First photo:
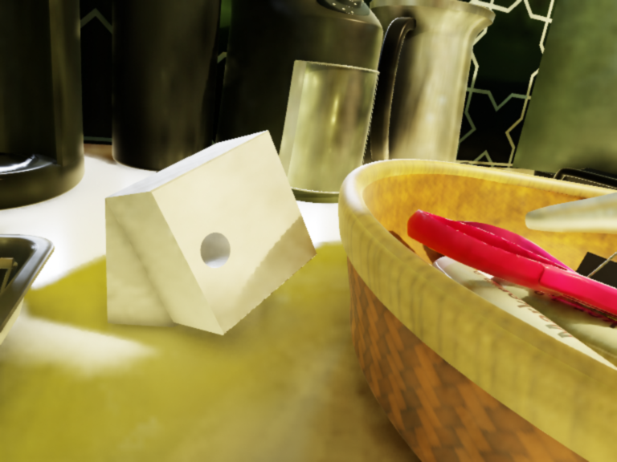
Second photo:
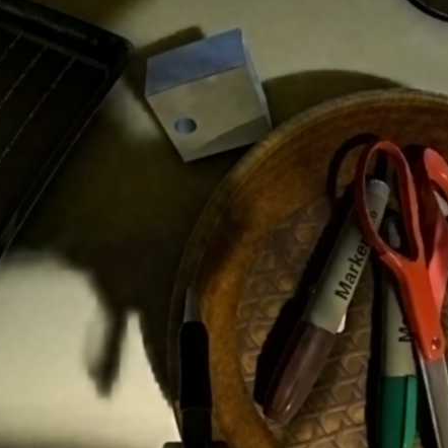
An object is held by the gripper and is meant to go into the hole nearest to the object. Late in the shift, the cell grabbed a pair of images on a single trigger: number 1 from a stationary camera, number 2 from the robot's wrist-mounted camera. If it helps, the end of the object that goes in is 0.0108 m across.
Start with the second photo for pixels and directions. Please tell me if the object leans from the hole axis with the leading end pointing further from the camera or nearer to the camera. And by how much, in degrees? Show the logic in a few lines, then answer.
Leading end at [191, 288]
50 mm back along its center line: [196, 417]
If it were straight, that would be at [198, 419]
The difference has a component of 1.8 px nearer to the camera
At about 0.57 px/mm, that's 1.8 / 0.57 = 3.2 mm
Its tail end leans asin(3.2 / 50) = 4° that way, so its leading end points further from the camera
=> Further, 4°
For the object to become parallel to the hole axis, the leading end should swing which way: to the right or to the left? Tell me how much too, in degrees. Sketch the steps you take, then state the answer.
Leading end at [191, 288]
50 mm back along its center line: [196, 417]
If it were straight, that would be at [198, 419]
The difference has a component of 2.5 px to the left
At about 3.03 px/mm, that's 2.5 / 3.03 = 0.8 mm
Its tail end leans asin(0.8 / 50) = 1° that way, so its leading end points to the right
=> Left, 1°
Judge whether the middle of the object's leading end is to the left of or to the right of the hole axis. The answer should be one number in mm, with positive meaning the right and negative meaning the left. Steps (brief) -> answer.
Leading end at [191, 288], hole at [185, 126]
Gap along the axis ≈ 95.2 mm
Pushed straight in, it lands at [186, 115]
Its miss has a component of 0.8 px to the right
Scale that way ≈ 1.98 px/mm
Offset = 0.8 / 1.98 = 0.4 mm
=> 0.4
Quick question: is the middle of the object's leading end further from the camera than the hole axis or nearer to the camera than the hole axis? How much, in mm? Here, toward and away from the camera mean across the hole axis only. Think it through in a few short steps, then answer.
The second photo: leading end at [191, 288], hole at [185, 126]
The first photo: leading end at [527, 220], hole at [215, 250]
Let g be the gap along the axis, d the offset away from the second photo's camera, and s the offset to the right in the second photo
s ≈ 0.4 mm
In the second photo it looks 60.2 mm out along the axis: 0.69 g + 0.73 d = 60.2
In the first photo it looks -7.2 mm across the axis (down is positive): 0.98 d - 0.2 s = -7.2
Solving: g = 94.9 mm, d = -7.3 mm
=> Nearer, 7.3 mm
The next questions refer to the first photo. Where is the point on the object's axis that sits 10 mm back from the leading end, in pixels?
[594, 215]
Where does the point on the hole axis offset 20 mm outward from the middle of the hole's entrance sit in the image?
[255, 251]
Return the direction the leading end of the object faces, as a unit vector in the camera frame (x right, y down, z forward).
[-0.69, 0.07, 0.72]
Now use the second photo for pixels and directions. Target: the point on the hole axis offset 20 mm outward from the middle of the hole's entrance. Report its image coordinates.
[186, 154]
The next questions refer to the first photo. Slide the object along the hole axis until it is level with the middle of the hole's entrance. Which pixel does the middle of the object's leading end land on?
[214, 227]
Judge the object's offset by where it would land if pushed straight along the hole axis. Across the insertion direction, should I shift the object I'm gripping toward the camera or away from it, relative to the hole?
I should shift it away from the camera.
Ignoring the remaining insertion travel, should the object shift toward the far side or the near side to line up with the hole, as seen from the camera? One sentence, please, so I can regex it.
It should shift toward the far side.
